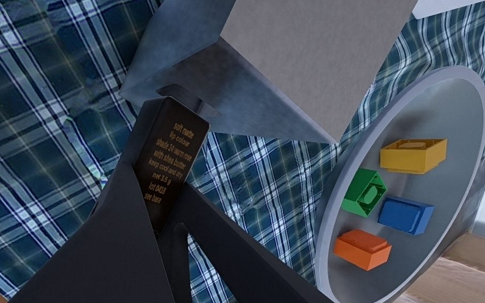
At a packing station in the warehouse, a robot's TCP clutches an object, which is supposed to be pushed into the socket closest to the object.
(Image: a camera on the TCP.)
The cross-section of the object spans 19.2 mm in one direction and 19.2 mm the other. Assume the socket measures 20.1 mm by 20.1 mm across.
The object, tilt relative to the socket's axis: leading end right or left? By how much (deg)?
1° left

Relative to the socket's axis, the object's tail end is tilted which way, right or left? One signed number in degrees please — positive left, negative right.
-1

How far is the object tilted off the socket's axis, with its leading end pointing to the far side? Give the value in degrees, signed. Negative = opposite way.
1

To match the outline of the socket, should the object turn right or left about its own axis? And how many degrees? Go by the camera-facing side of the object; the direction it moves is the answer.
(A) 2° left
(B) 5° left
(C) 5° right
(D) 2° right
B

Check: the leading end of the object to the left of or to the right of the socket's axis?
Left

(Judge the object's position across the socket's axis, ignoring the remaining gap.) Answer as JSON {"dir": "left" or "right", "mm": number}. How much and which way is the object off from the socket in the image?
{"dir": "left", "mm": 2}

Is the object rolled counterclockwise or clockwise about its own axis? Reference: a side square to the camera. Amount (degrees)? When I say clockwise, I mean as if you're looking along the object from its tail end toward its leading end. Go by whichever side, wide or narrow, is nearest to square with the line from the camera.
27° clockwise

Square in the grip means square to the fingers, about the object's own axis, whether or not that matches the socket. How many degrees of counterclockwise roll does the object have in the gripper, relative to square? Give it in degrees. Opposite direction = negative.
-8
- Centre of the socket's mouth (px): [187, 102]
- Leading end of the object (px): [177, 109]
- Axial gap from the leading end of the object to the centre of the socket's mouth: 4 mm
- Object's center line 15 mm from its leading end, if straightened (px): [159, 149]
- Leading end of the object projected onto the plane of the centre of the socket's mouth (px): [182, 100]
